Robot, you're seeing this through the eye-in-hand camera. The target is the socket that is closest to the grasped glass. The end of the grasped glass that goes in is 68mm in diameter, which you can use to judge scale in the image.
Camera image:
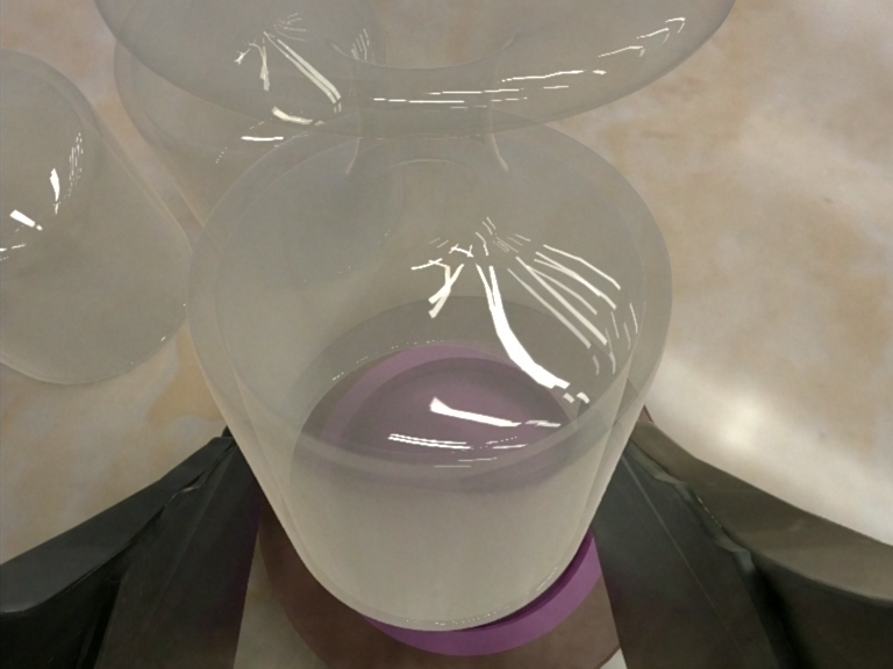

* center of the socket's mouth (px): (464, 485)
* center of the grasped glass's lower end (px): (437, 467)
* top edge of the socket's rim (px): (462, 357)
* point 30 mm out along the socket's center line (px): (467, 465)
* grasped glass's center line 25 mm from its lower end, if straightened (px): (436, 444)
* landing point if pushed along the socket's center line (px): (438, 484)
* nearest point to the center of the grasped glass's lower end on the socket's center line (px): (467, 467)

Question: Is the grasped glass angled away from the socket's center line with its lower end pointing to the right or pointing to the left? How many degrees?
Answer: 0°

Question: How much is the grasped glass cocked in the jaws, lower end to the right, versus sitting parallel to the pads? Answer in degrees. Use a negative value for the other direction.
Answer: -1

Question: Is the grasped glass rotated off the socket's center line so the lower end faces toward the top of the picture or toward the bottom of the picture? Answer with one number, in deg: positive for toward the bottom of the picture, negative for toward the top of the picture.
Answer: +16
